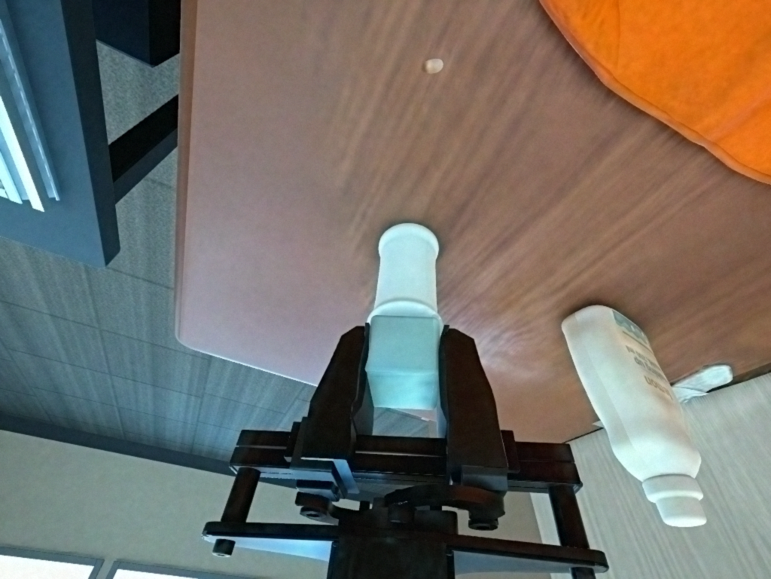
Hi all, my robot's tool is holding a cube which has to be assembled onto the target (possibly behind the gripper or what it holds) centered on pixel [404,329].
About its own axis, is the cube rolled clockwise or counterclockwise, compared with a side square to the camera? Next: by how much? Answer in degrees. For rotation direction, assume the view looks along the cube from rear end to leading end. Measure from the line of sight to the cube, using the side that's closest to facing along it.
counterclockwise, 1°

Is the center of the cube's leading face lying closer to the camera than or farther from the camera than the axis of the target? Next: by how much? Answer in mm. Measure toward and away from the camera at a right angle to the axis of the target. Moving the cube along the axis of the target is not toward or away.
farther, 1.9 mm

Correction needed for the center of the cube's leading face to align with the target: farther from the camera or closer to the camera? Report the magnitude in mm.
closer, 1.9 mm

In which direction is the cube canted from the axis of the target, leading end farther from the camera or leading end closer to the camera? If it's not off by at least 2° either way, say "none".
none

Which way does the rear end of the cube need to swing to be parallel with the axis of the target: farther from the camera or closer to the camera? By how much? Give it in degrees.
farther, 1°
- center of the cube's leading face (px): [404, 334]
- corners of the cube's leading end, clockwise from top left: [371, 312], [439, 315], [434, 354], [374, 351]
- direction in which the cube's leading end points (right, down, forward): [0.07, -0.72, 0.69]
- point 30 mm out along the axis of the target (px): [400, 402]
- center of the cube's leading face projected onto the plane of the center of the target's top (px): [404, 332]
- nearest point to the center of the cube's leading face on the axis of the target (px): [404, 331]
